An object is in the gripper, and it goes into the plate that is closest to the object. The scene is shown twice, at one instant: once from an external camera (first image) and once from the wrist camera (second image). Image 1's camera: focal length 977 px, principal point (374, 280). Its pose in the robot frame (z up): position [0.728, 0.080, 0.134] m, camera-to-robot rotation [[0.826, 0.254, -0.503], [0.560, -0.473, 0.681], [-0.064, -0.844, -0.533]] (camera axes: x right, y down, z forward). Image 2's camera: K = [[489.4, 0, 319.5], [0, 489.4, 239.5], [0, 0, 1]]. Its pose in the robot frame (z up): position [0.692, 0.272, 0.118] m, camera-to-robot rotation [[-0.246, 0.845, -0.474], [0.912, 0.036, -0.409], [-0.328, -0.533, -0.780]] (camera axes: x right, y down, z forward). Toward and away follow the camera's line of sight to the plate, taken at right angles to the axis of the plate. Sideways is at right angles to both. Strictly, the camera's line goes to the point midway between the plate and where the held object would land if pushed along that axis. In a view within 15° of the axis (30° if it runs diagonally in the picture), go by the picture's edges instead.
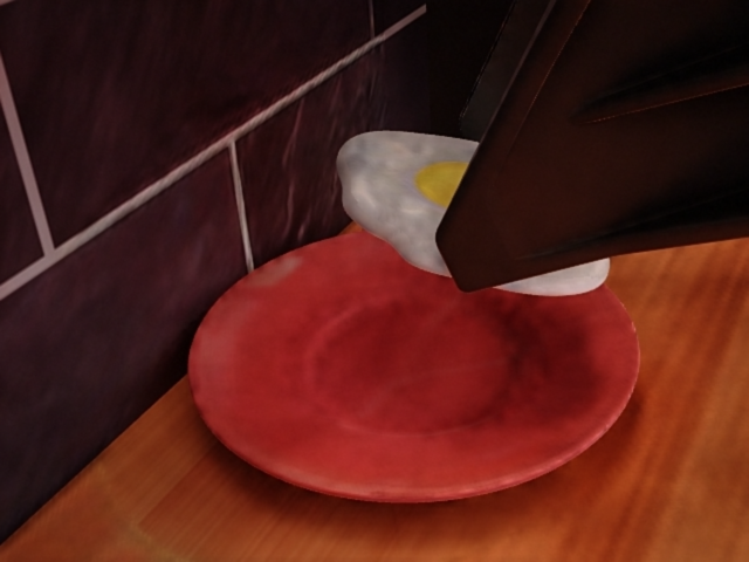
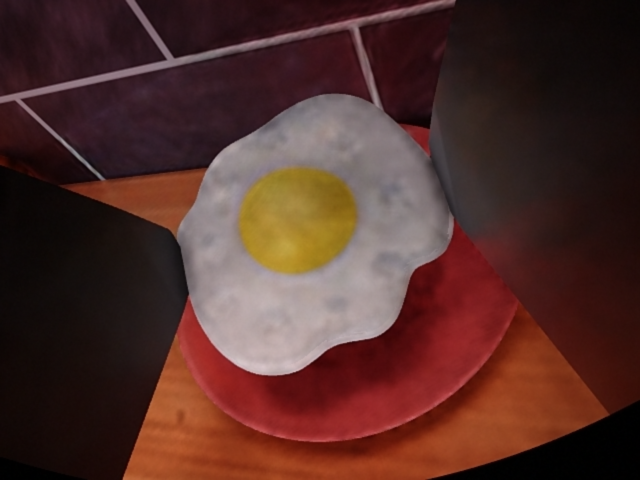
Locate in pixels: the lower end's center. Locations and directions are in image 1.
(464, 218)

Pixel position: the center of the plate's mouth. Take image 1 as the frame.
(413, 332)

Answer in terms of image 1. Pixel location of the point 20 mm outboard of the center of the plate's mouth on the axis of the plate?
(409, 253)

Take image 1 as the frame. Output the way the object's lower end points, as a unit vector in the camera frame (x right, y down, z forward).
[-0.22, 0.83, 0.51]

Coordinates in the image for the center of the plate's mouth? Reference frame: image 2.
(337, 254)

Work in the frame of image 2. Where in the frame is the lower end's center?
(306, 228)

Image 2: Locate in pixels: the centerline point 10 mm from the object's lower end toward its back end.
(294, 210)

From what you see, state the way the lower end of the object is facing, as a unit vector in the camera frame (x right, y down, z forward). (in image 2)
[0.21, 0.31, 0.93]

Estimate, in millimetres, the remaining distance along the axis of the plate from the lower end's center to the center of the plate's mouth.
28.4 mm

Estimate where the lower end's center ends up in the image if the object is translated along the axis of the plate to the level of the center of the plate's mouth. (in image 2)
(345, 289)

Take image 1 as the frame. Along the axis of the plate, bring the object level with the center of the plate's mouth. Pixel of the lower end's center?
(466, 335)

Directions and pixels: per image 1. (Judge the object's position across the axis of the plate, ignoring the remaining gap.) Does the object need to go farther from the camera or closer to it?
Farther from the camera, by 1.4 mm.

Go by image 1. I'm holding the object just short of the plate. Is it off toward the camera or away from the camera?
It's off toward the camera.

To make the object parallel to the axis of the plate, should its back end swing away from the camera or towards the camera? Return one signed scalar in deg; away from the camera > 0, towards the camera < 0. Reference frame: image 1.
-1

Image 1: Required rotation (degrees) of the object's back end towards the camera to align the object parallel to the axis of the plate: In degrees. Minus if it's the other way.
1

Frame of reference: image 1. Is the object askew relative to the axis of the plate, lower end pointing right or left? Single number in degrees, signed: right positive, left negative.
-17

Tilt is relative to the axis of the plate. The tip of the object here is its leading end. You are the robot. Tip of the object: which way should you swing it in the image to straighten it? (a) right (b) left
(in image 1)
a

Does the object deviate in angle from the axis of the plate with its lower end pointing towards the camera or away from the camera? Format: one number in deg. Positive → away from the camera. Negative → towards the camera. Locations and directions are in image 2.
17
